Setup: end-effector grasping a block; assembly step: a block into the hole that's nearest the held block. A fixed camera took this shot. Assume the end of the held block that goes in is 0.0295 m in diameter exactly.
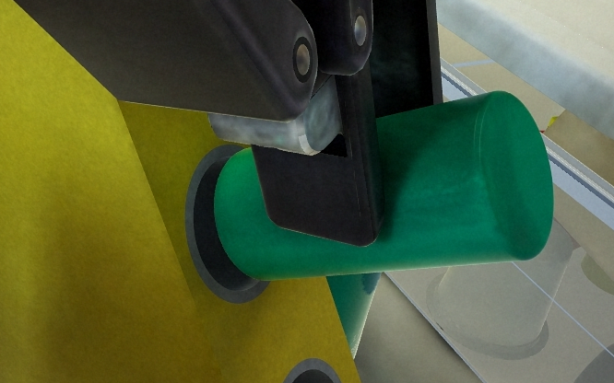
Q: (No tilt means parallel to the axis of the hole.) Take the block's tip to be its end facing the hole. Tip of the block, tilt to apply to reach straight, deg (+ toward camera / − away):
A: 5°
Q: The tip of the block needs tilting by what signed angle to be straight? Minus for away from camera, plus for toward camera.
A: +5°
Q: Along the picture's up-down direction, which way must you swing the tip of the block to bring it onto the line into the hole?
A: Upward
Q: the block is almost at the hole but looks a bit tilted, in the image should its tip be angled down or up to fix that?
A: its tip should be angled up.
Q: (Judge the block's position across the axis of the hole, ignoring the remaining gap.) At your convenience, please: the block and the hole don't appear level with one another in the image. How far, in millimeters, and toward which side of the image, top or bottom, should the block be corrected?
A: Toward the bottom, 1.6 mm
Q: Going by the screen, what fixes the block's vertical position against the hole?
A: Bring it lower
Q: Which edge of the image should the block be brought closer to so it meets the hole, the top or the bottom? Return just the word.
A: bottom
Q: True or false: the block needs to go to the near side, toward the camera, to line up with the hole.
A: True
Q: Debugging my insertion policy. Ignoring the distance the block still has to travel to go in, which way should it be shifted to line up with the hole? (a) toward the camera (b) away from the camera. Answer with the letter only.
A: a
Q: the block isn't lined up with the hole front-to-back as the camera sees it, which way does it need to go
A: forward, toward the camera
